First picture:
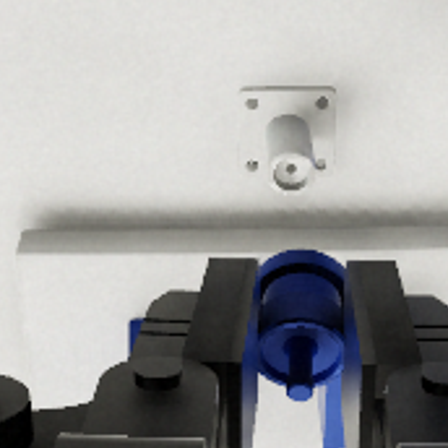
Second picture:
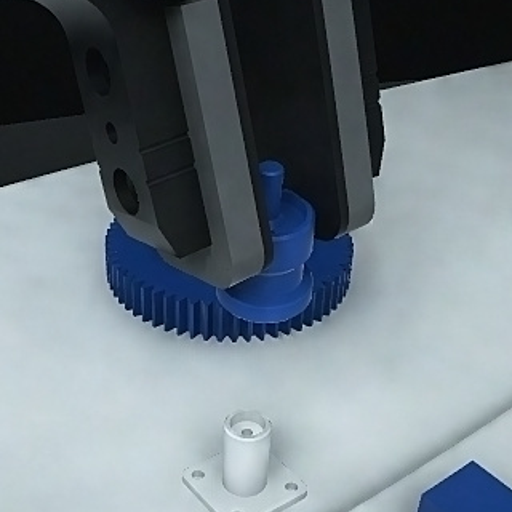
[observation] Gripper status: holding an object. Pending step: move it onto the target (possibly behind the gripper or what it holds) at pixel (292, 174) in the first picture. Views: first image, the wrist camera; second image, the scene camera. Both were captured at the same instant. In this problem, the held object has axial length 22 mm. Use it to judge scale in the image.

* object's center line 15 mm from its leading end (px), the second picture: (268, 211)
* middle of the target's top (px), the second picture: (247, 423)
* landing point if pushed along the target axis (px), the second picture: (255, 432)
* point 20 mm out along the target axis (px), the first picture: (300, 238)
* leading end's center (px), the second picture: (263, 292)
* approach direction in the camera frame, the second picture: [-0.04, 0.86, 0.51]
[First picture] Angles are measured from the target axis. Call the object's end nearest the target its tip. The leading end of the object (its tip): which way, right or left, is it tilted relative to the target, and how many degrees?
Right, 5°
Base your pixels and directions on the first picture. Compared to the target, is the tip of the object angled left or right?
Right.
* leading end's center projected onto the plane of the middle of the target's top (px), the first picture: (290, 188)
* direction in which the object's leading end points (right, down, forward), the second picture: [-0.03, 0.79, 0.61]
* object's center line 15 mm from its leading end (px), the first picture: (300, 355)
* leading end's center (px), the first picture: (301, 285)
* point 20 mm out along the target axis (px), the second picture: (252, 331)
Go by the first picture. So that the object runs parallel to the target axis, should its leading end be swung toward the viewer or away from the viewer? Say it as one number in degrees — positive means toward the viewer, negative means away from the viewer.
-4
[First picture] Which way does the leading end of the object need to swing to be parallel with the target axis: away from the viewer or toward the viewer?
away
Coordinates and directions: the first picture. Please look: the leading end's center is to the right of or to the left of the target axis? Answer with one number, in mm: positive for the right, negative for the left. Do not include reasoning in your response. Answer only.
-0.6
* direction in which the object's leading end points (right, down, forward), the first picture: [0.00, -0.51, 0.86]
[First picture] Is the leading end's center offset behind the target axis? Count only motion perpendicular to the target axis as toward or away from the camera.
yes
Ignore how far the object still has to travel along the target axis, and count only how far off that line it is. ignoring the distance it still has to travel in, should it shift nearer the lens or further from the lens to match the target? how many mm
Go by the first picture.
nearer the lens, 2.5 mm
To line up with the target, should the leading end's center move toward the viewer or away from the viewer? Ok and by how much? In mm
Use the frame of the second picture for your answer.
2.2 mm away
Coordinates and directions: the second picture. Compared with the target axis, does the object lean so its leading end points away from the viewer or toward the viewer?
away
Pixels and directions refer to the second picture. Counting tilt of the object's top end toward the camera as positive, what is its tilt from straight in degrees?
7°
